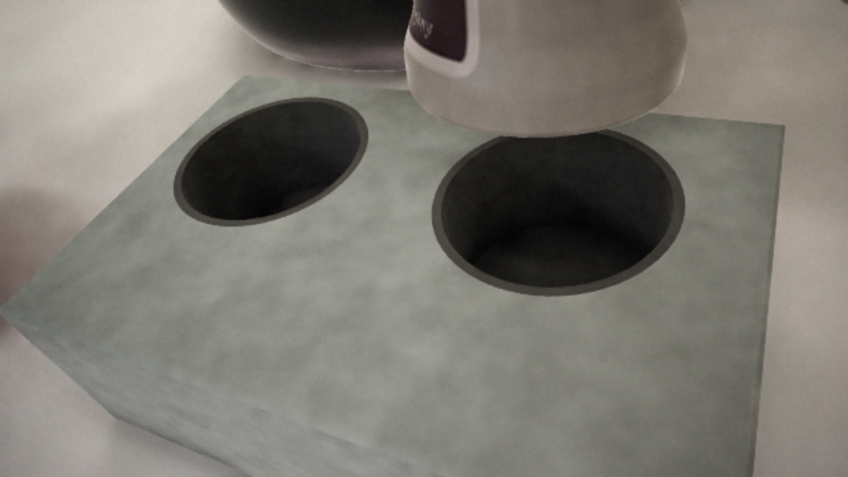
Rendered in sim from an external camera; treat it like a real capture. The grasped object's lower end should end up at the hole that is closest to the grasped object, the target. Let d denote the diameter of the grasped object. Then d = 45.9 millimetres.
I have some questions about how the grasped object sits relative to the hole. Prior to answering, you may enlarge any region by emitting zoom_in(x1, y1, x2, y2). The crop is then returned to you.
zoom_in(320, 0, 740, 420)
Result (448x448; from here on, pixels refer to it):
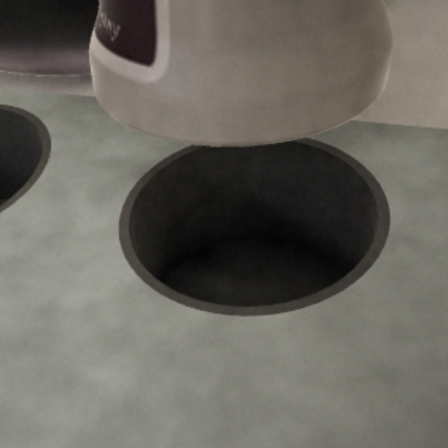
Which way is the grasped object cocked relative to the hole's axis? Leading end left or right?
left
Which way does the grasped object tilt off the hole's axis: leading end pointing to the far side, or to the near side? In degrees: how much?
6.8° to the near side
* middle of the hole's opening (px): (248, 212)
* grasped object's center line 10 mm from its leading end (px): (236, 15)
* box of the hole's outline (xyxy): [129, 138, 377, 306]
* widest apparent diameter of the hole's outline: 250 px
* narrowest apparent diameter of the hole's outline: 167 px
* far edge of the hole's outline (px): (244, 138)
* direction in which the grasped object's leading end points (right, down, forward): [0.10, 0.77, 0.63]
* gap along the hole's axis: 3.00 cm
